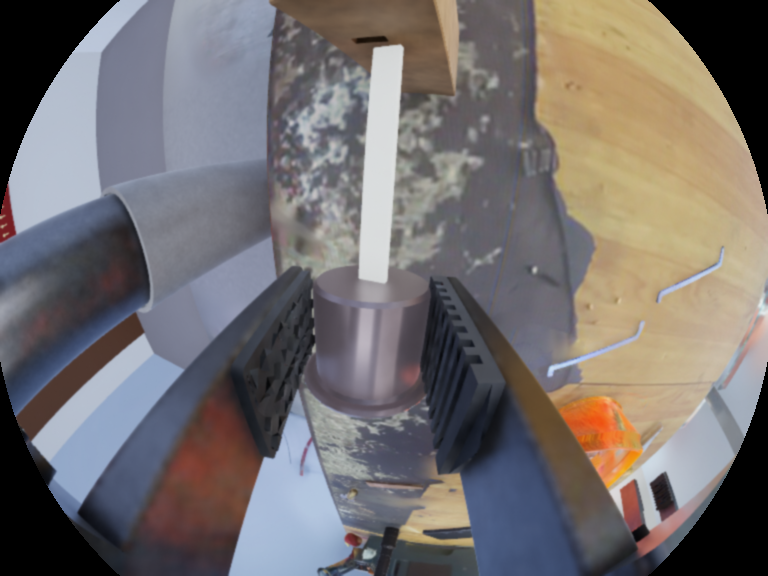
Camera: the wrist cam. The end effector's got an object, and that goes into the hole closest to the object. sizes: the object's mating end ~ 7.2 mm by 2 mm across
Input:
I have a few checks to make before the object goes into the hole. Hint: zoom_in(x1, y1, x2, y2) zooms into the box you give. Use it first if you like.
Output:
zoom_in(310, 0, 480, 170)
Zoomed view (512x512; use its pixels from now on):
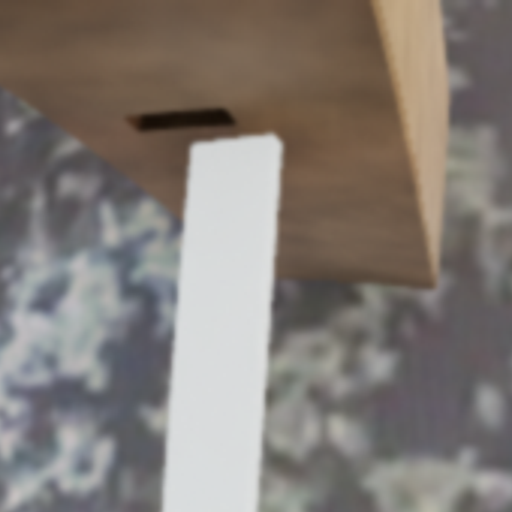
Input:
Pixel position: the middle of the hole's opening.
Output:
(180, 119)
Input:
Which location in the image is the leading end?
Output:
(236, 142)
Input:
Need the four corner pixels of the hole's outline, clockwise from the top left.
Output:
(121, 116), (225, 108), (238, 125), (138, 132)
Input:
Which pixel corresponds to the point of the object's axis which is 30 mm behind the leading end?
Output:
(211, 474)
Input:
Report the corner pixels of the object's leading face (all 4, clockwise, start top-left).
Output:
(190, 142), (275, 132), (283, 144), (200, 153)
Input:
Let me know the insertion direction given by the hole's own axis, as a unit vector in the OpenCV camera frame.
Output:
[0.07, -0.88, -0.47]
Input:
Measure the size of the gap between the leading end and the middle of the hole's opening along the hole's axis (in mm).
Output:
3.1 mm
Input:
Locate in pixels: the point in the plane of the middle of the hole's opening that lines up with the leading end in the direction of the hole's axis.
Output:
(239, 112)
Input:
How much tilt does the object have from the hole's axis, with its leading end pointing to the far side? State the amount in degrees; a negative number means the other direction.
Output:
8
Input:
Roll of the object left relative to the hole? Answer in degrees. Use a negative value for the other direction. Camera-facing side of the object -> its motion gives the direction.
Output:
6
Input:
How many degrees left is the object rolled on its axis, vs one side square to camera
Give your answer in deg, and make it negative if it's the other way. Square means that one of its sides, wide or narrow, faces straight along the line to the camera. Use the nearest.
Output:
23
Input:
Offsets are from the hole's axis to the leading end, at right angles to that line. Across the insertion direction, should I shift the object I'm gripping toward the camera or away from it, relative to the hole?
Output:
I should shift it away from the camera.
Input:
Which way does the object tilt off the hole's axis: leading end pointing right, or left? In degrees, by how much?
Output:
0°
